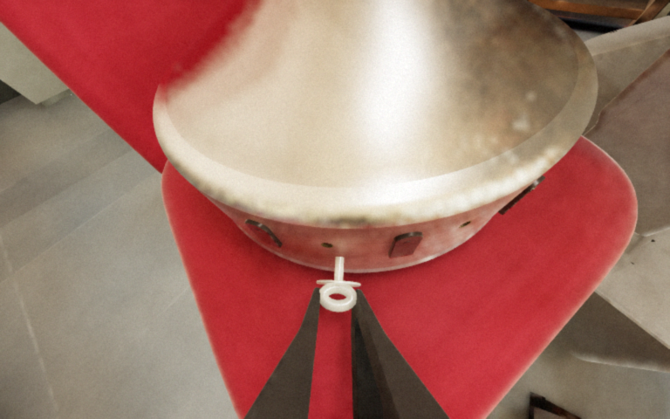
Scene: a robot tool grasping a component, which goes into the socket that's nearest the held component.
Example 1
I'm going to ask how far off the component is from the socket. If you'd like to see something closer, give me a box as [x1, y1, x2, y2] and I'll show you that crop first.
[290, 230, 390, 330]
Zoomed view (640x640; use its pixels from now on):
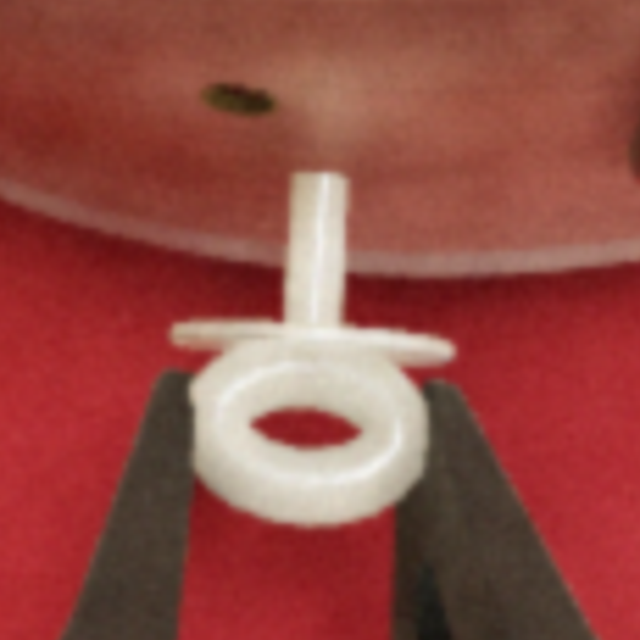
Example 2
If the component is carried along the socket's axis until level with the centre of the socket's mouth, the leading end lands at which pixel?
(324, 143)
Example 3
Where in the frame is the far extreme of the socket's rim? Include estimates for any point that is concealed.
(238, 113)
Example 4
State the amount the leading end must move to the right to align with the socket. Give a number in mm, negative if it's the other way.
-8.9
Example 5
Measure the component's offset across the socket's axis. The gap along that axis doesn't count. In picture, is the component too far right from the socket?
Yes
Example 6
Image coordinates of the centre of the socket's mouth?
(239, 102)
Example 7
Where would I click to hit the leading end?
(320, 177)
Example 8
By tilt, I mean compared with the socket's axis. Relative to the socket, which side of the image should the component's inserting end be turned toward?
Right
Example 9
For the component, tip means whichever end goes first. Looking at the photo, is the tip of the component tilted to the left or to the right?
To the left.
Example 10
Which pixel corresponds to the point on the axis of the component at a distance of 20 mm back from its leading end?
(308, 389)
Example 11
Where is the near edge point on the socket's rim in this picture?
(239, 91)
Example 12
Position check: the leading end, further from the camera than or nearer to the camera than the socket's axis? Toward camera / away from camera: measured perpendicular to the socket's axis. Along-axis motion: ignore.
Further
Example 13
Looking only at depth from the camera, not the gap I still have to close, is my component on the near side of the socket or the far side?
It's on the far side.
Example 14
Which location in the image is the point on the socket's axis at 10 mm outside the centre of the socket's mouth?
(223, 205)
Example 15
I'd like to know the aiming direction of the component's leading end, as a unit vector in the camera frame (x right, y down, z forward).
[0.06, -0.91, 0.40]
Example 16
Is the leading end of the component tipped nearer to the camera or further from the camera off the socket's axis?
Nearer
